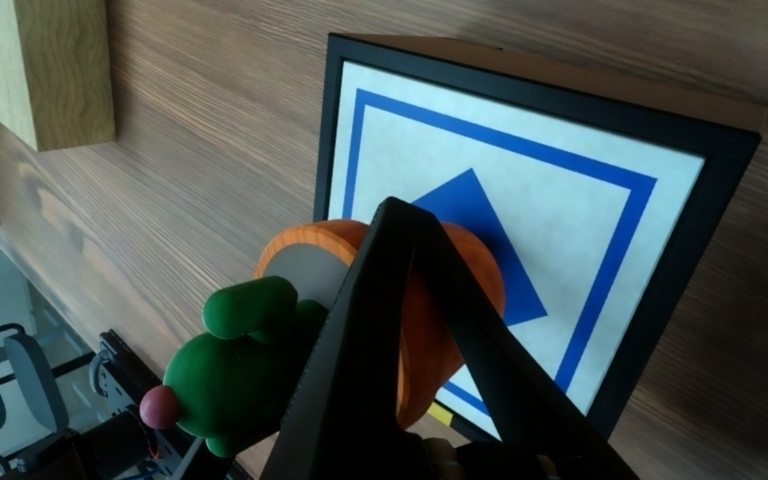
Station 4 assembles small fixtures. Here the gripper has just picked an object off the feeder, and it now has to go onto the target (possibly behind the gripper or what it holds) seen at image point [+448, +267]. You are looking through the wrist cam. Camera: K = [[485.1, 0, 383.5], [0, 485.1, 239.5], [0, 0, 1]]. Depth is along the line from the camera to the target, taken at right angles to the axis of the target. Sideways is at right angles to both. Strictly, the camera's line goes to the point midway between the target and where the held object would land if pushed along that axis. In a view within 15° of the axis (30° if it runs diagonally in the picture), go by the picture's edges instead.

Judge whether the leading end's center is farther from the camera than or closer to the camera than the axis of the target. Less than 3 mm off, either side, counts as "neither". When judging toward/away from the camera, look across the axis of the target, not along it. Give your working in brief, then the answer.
Leading end at x=445, y=286, target at x=448, y=267
Gap along the axis ≈ 14.4 mm
Pushed straight on, it lands at x=466, y=272
Its miss has a component of 12.0 px closer to the camera
Scale that way ≈ 2.26 px/mm
Offset = 12.0 / 2.26 = 5.3 mm
=> Closer

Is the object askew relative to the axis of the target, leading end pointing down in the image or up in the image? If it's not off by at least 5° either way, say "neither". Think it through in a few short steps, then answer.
Leading end at x=445, y=286
50 mm back along its center line: x=334, y=334
If it were straight, that would be at x=345, y=357
The difference has a component of 25.4 px up in the image
At about 3.94 px/mm, that's 25.4 / 3.94 = 6.4 mm
Its tail end leans asin(6.4 / 50) = 7° that way, so its leading end points down in the image
=> Down

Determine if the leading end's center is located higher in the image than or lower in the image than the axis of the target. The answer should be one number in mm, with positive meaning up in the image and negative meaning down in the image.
-5.2

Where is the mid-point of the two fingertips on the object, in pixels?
x=344, y=267

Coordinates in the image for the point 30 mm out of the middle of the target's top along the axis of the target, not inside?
x=400, y=298

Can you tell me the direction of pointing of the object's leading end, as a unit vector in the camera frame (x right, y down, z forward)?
[0.67, -0.17, 0.73]

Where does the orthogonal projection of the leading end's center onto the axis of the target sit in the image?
x=426, y=280
